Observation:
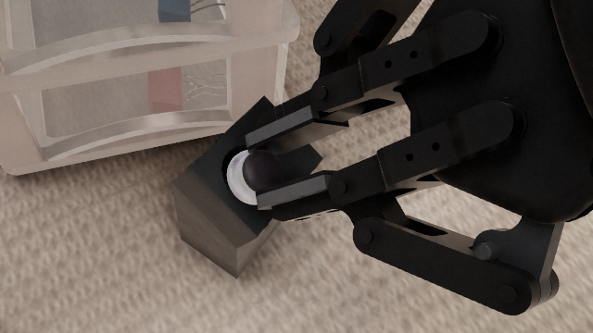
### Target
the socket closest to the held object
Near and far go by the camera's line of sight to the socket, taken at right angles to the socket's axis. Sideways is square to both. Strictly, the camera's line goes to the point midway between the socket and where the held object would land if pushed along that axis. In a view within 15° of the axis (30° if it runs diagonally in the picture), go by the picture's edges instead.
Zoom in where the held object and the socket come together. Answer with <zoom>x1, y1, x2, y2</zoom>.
<zoom>160, 130, 300, 270</zoom>
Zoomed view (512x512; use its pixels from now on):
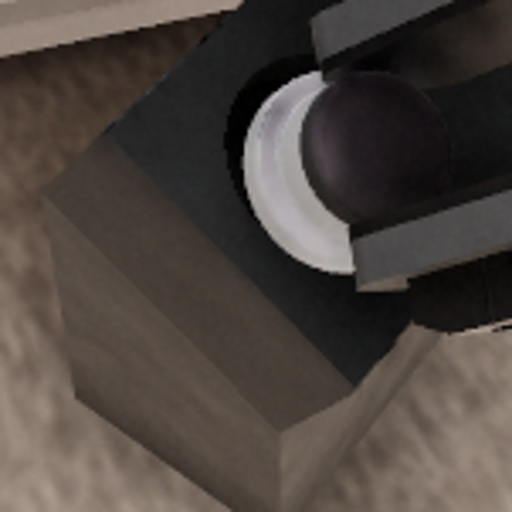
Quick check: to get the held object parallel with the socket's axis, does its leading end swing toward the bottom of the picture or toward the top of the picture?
Down
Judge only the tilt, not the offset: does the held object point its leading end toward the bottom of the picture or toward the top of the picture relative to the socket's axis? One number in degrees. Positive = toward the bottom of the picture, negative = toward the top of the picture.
-4
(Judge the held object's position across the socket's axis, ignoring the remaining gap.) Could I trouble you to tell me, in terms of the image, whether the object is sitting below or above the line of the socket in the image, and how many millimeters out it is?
Below, 2.1 mm
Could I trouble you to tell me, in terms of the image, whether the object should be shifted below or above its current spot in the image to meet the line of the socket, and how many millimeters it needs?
Above, 2.1 mm
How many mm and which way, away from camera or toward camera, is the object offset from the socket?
3.9 mm toward the camera.
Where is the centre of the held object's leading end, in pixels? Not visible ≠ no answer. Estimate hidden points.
(331, 176)
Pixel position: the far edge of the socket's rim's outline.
(399, 103)
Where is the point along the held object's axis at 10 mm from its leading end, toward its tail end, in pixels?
(374, 153)
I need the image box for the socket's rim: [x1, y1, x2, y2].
[225, 54, 424, 262]
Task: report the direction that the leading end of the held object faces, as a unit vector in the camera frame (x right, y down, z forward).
[-0.54, 0.27, 0.80]
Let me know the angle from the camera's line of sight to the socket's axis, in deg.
33
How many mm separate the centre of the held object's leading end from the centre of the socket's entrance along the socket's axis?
4.3 mm
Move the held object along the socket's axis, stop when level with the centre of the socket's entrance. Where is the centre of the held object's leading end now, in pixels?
(315, 188)
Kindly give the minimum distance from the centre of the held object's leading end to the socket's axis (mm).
4.4
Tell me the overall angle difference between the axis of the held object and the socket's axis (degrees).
5
